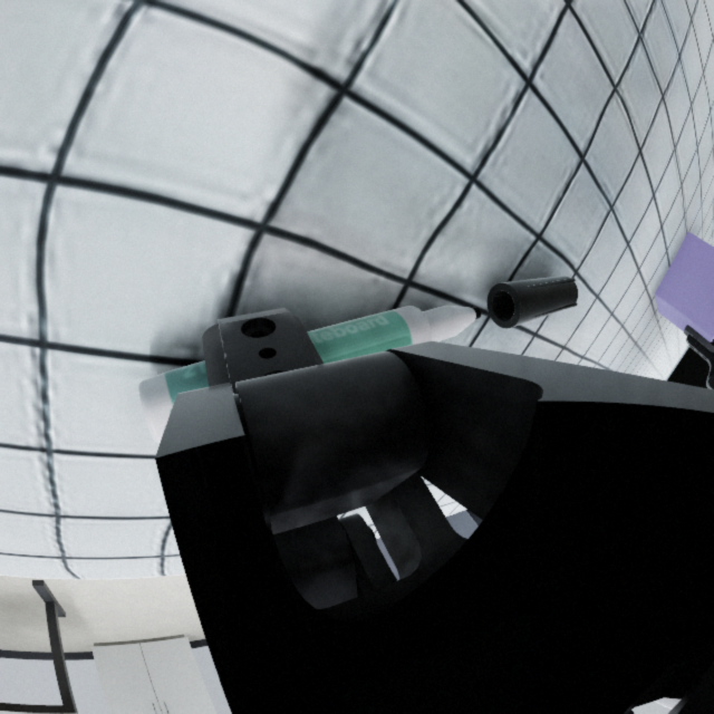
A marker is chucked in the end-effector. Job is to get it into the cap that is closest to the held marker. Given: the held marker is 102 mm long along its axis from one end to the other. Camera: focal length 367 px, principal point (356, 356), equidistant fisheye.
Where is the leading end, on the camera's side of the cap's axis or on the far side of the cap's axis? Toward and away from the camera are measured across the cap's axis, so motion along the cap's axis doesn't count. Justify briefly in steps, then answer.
Leading end at (477, 312), cap at (502, 306)
Gap along the axis ≈ 9.1 mm
Pushed straight in, it lands at (495, 308)
Its miss has a component of 8.3 px away from the camera
Scale that way ≈ 2.07 px/mm
Offset = 8.3 / 2.07 = 4.0 mm
Final answer: far side
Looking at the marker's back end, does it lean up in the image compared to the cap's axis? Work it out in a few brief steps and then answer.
Leading end at (477, 312)
50 mm back along its center line: (347, 351)
If it were straight, that would be at (341, 345)
The difference has a component of 7.7 px down in the image
At about 3.8 px/mm, that's 7.7 / 3.8 = 2.0 mm
Its back end leans asin(2.0 / 50) = 2° that way, so its leading end points up in the image
Final answer: no
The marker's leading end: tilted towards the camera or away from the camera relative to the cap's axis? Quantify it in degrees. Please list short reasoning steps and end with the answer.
Leading end at (477, 312)
50 mm back along its center line: (347, 351)
If it were straight, that would be at (341, 345)
The difference has a component of 3.5 px towards the camera
At about 1.44 px/mm, that's 3.5 / 1.44 = 2.4 mm
Its back end leans asin(2.4 / 50) = 3° that way, so its leading end points away from the camera
Final answer: away, 3°
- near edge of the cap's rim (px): (513, 303)
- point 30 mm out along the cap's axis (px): (436, 321)
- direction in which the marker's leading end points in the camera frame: [0.85, -0.27, 0.45]
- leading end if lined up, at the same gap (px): (485, 310)
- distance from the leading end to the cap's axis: 4.0 mm
